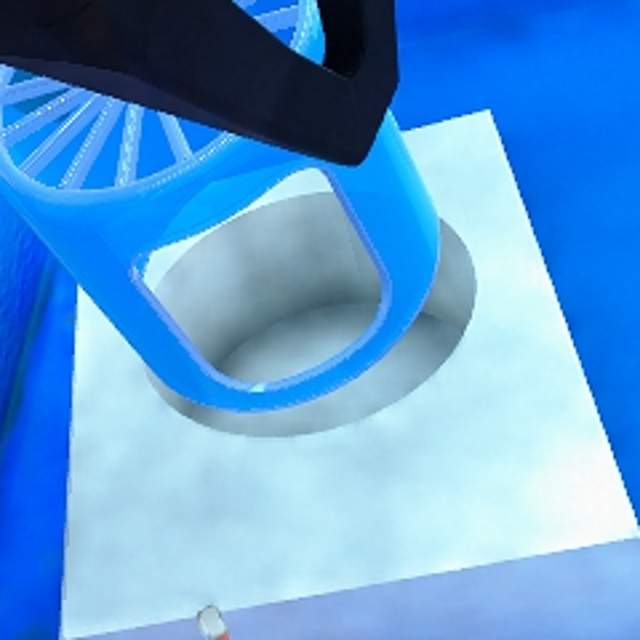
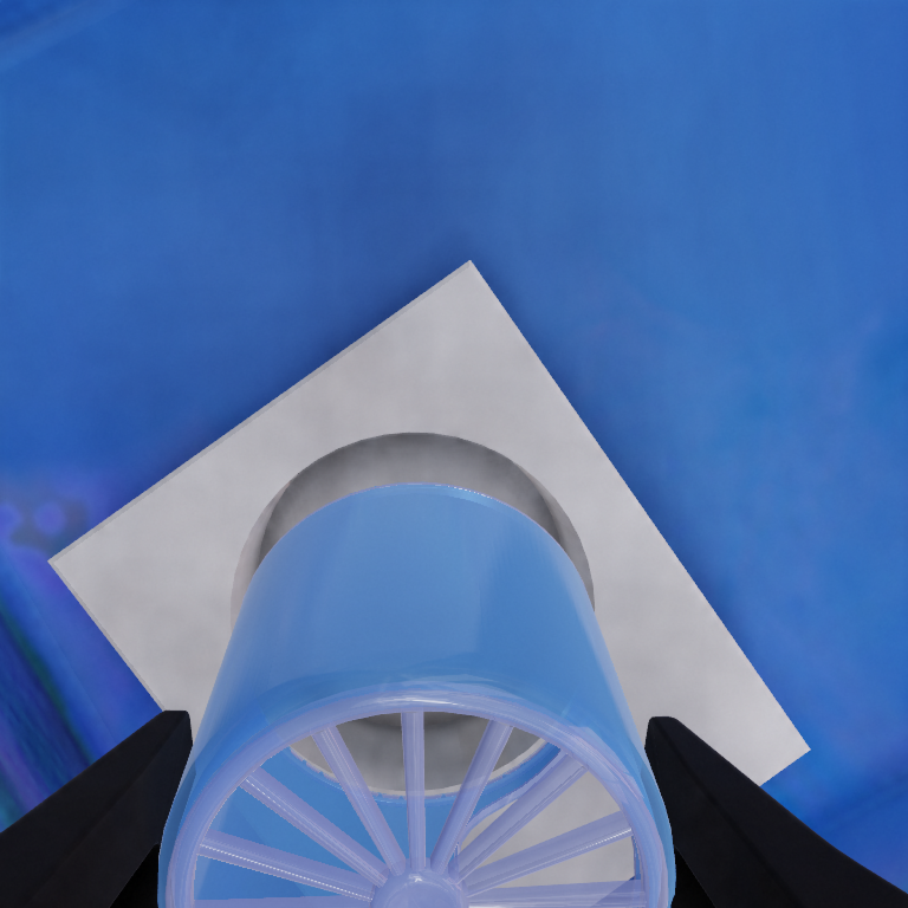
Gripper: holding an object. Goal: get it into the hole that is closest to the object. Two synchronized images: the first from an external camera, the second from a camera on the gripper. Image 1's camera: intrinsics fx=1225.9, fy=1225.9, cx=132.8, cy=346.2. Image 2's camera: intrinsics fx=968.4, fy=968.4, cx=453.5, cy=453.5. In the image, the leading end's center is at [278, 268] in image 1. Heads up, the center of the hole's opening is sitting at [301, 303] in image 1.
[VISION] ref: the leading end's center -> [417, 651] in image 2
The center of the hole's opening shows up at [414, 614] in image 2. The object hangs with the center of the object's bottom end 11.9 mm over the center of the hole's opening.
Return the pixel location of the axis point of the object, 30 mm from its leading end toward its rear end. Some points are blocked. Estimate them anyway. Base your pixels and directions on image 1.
[208, 161]

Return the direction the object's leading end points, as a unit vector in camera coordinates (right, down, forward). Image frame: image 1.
[0.44, 0.50, 0.74]

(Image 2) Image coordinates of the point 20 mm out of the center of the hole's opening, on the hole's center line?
[416, 646]

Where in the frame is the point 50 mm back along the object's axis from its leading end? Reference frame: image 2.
[419, 880]

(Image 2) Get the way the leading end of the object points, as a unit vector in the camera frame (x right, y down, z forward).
[-0.04, -0.30, 0.95]

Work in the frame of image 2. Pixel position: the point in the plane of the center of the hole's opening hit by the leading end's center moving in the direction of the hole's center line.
[416, 631]

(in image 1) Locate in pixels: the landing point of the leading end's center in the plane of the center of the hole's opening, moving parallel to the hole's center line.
[294, 315]

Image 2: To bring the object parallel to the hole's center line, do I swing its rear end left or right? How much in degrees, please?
Right, 1°

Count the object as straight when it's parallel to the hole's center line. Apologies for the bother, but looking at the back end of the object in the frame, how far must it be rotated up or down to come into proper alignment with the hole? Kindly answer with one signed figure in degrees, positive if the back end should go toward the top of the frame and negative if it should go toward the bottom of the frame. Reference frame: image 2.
+13°

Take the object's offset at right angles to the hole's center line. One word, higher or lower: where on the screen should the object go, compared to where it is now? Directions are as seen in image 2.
higher

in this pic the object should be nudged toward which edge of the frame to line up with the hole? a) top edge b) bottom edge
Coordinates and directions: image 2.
a

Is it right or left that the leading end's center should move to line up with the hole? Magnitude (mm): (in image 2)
Left, 0.3 mm

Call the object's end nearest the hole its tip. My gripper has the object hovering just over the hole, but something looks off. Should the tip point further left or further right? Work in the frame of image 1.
Further left.

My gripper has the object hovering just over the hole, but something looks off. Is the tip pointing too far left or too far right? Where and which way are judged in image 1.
Too far right.
